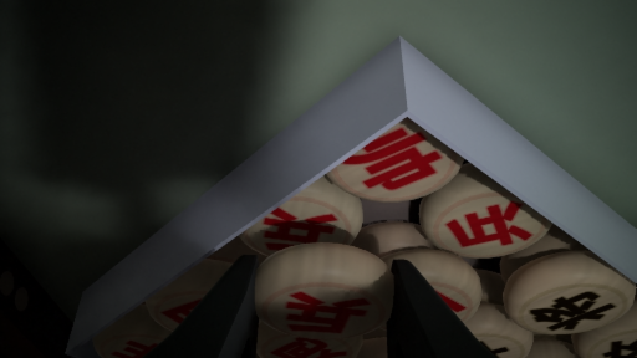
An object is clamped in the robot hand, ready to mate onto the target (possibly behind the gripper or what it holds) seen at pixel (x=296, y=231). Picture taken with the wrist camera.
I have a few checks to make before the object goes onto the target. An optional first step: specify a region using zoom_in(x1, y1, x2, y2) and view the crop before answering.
zoom_in(170, 28, 500, 358)
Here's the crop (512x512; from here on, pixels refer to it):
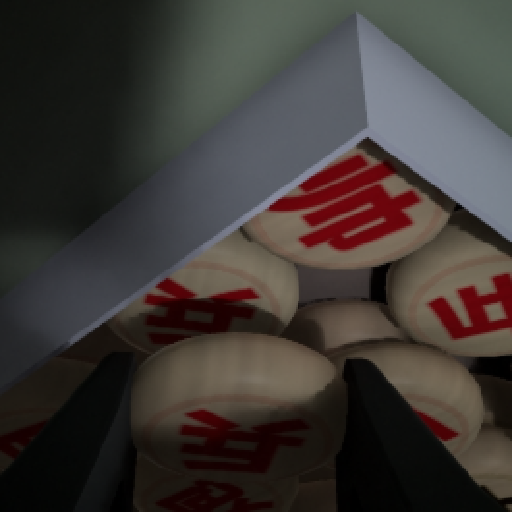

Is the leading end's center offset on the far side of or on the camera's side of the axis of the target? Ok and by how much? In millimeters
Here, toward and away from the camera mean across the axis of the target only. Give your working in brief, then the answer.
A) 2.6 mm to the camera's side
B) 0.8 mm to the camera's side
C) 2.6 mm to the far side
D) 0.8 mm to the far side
Leading end at (238, 382), target at (195, 315)
Gap along the axis ≈ 11.5 mm
Pushed straight on, it lands at (239, 304)
Its miss has a component of 12.1 px towards the camera
Scale that way ≈ 4.57 px/mm
Offset = 12.1 / 4.57 = 2.6 mm
Answer: A

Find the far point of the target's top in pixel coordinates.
(195, 368)

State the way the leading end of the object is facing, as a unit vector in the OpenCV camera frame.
[0.02, -0.78, 0.63]

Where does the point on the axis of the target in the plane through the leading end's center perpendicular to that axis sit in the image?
(192, 392)
